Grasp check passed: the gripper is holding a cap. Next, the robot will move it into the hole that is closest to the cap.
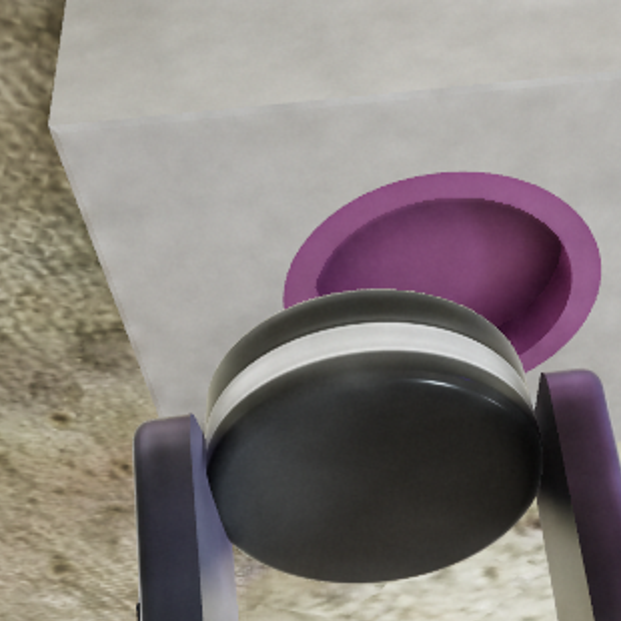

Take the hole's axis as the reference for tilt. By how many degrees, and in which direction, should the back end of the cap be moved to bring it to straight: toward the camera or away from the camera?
4°, away from the camera
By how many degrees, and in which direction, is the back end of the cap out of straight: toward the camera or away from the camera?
4°, toward the camera
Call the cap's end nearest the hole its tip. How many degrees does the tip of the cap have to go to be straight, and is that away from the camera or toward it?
4°, toward the camera
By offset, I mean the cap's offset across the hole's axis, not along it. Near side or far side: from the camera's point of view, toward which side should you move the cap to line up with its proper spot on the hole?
Far side
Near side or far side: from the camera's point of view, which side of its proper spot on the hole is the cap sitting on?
Near side
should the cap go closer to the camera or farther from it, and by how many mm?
farther from the camera, 20 mm
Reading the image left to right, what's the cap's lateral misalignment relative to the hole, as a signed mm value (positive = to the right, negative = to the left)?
-13 mm
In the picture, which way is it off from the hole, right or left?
left
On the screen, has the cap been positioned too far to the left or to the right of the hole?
It has been positioned too far to the left.
